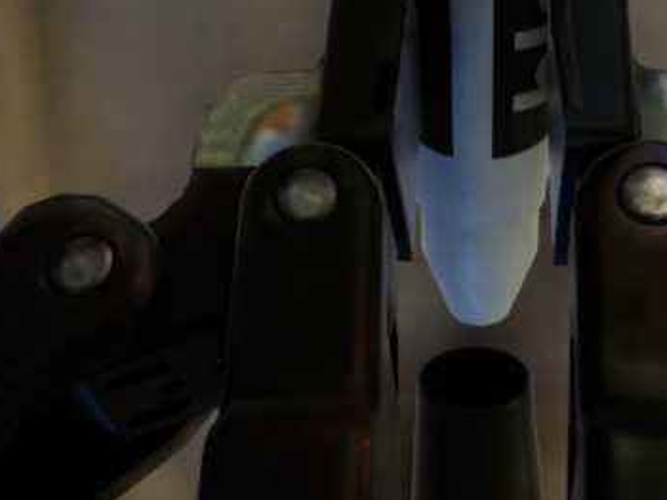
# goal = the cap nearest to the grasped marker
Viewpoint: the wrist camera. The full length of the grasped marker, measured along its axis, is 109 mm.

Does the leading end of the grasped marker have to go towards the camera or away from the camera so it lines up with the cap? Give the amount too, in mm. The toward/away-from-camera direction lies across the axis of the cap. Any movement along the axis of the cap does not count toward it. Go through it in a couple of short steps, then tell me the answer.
Leading end at [479, 304], cap at [474, 377]
Gap along the axis ≈ 15.6 mm
Pushed straight in, it lands at [481, 404]
Its miss has a component of 27.0 px towards the camera
Scale that way ≈ 4.32 px/mm
Offset = 27.0 / 4.32 = 6.2 mm
=> 6.2 mm away
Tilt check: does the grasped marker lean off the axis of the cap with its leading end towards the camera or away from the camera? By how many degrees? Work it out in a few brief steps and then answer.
If it were straight, the grasped marker would be seen about 59° from end-on
It's seen about 48° from end-on
Its rear end leans 59 - 48 = 11° towards the camera, so its leading end points away from the camera
=> 11° away
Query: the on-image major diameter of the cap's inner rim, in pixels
105
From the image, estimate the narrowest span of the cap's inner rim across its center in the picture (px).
61
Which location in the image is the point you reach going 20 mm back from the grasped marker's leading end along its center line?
[479, 178]
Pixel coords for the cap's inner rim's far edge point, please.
[473, 347]
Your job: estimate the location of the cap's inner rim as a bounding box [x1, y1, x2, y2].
[421, 348, 526, 409]
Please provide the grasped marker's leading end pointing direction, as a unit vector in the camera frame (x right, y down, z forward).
[0.02, 0.83, 0.56]
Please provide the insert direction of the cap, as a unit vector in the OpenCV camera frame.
[0.04, 0.91, 0.40]
